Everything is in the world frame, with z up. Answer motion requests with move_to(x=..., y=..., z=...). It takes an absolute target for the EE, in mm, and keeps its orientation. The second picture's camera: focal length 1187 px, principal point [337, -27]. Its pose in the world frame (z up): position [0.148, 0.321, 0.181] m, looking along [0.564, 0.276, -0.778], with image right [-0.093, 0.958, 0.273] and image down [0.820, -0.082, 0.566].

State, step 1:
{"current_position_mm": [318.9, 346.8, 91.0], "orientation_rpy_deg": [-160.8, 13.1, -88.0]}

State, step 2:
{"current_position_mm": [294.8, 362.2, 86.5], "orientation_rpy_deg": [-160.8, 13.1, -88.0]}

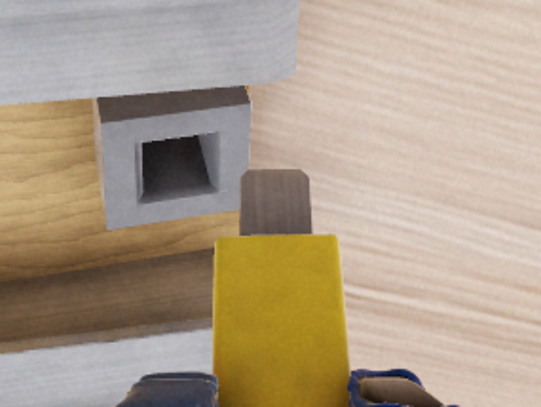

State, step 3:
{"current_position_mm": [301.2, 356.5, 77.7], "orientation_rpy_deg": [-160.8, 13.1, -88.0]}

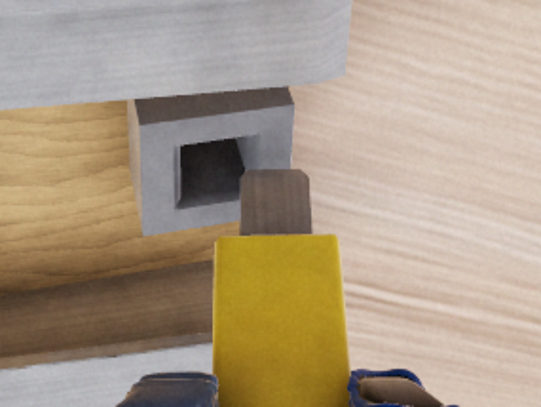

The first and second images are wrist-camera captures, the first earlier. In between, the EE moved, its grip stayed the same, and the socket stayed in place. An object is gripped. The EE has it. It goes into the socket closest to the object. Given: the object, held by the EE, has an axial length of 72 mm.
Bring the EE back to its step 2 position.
move_to(x=294.8, y=362.2, z=86.5)
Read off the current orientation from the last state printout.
[-160.8, 13.1, -88.0]
